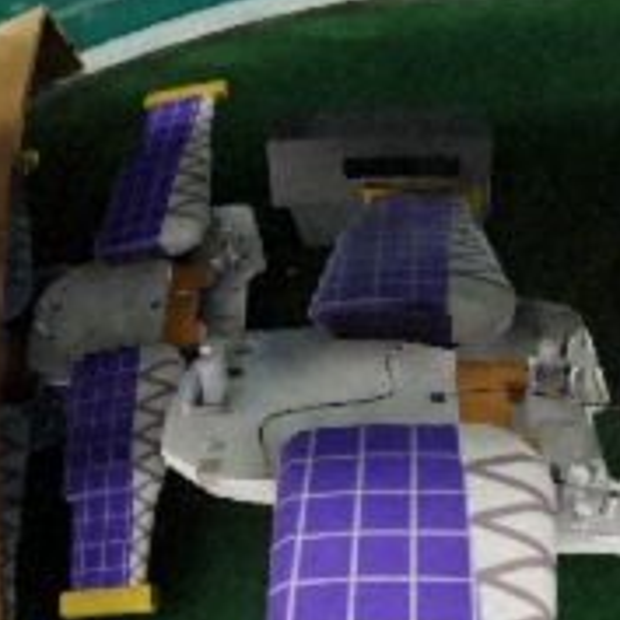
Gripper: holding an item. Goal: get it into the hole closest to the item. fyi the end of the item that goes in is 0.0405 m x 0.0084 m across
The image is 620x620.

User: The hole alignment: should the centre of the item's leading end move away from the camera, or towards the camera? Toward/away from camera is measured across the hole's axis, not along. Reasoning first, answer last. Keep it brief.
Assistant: Leading end at [421, 191], hole at [402, 166]
Gap along the axis ≈ 12.2 mm
Pushed straight in, it lands at [418, 179]
Its miss has a component of 15.3 px away from the camera
Scale that way ≈ 2.18 px/mm
Offset = 15.3 / 2.18 = 7.0 mm
=> towards
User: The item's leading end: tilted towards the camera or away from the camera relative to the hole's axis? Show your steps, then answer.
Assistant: Leading end at [421, 191]
50 mm back along its center line: [422, 233]
If it were straight, that would be at [435, 250]
The difference has a component of 17.6 px towards the camera
At about 2.5 px/mm, that's 17.6 / 2.5 = 7.0 mm
Its back end leans asin(7.0 / 50) = 8° that way, so its leading end points away from the camera
=> away
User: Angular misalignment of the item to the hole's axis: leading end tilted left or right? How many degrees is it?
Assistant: right, 3 degrees
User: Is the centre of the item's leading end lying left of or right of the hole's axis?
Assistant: right
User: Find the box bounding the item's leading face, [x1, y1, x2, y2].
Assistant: [363, 180, 479, 204]
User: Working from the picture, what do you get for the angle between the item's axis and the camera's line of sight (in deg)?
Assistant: 17 degrees
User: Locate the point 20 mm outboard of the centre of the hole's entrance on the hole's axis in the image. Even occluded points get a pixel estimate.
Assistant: [406, 186]
